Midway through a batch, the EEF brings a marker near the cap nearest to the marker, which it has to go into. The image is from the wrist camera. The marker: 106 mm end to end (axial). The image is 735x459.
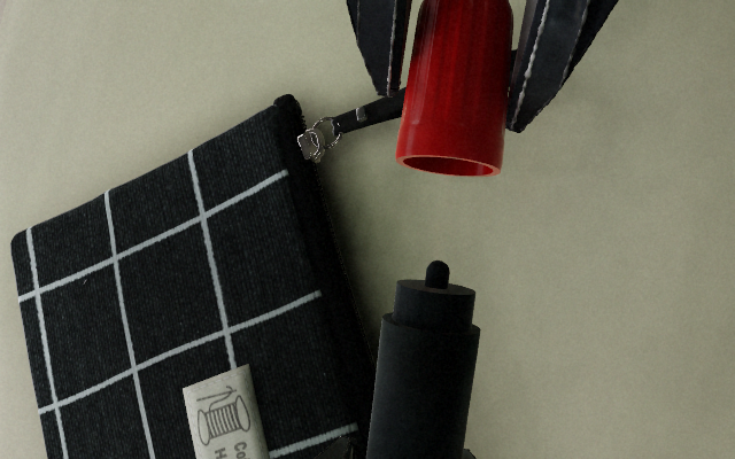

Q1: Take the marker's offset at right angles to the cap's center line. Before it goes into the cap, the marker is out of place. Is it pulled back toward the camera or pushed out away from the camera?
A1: Pushed out

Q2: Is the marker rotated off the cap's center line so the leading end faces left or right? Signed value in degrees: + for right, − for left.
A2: 0

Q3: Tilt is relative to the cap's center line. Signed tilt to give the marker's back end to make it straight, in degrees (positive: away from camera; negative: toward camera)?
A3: -10°

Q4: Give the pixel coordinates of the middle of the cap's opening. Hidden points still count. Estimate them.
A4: (447, 166)

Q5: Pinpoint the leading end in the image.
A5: (439, 260)

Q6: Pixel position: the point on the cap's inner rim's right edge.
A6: (493, 171)

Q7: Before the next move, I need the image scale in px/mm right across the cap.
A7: 5.5

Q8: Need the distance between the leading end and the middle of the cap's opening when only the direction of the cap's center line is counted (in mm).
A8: 16.9 mm

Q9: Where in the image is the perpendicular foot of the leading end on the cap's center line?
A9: (436, 257)

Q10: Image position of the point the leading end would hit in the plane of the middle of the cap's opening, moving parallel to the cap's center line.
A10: (449, 173)
